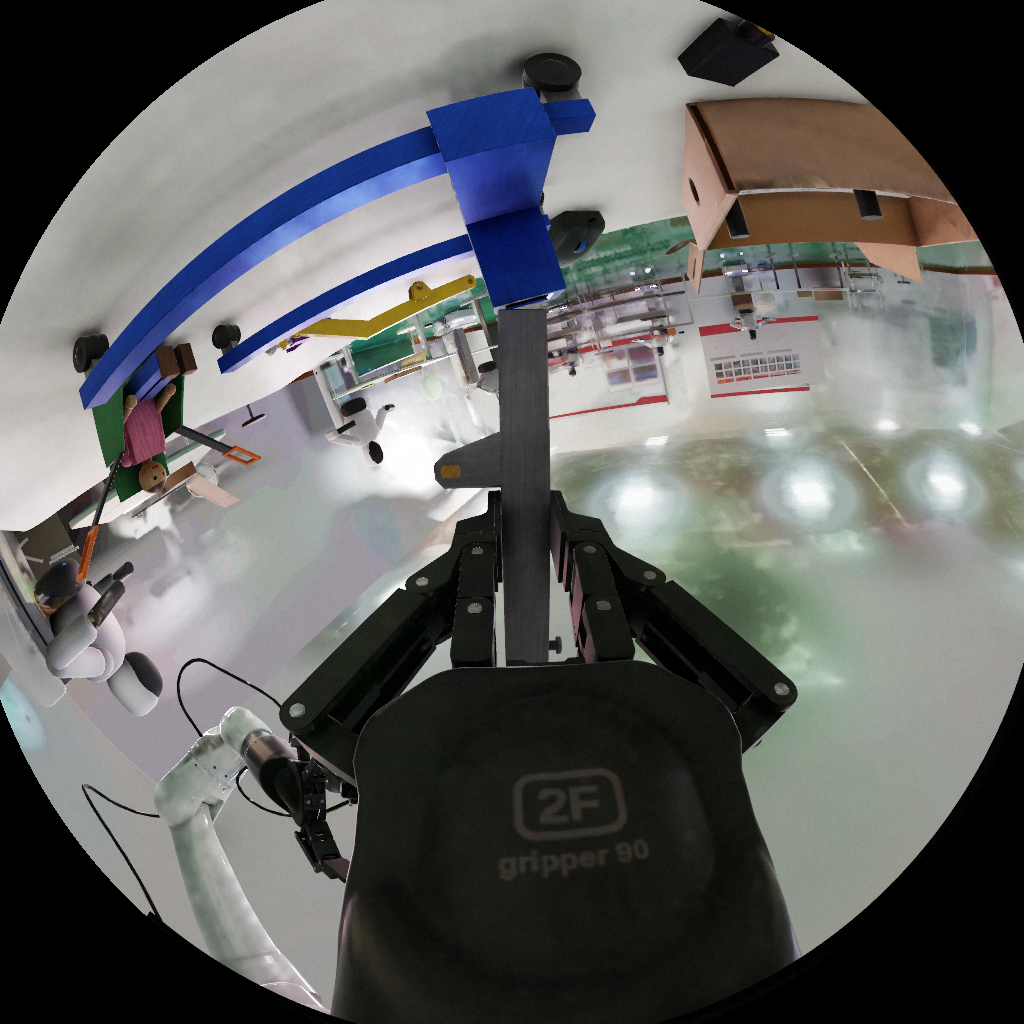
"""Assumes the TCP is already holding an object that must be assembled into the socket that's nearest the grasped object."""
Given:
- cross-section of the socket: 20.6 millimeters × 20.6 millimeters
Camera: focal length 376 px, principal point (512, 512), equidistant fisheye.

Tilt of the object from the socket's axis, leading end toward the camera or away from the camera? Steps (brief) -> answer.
If it were straight, the object would be seen about 85° from end-on
It's seen about 70° from end-on
Its back end leans 85 - 70 = 15° toward the camera, so its leading end points away from the camera
=> Away
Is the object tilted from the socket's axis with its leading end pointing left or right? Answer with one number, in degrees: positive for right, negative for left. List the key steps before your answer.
Leading end at (521, 316)
50 mm back along its center line: (523, 428)
If it were straight, that would be at (552, 421)
The difference has a component of 28.0 px left
At about 2.27 px/mm, that's 28.0 / 2.27 = 12.3 mm
Its back end leans asin(12.3 / 50) = 14° that way, so its leading end points right
=> 14
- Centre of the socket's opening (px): (527, 302)
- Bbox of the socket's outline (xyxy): [505, 293, 553, 310]
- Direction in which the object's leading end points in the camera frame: [-0.02, -0.98, -0.18]
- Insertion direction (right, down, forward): [-0.29, -0.87, -0.40]
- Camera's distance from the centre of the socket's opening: 18.0 cm
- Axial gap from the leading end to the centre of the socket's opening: 6.4 mm
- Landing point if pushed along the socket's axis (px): (516, 302)
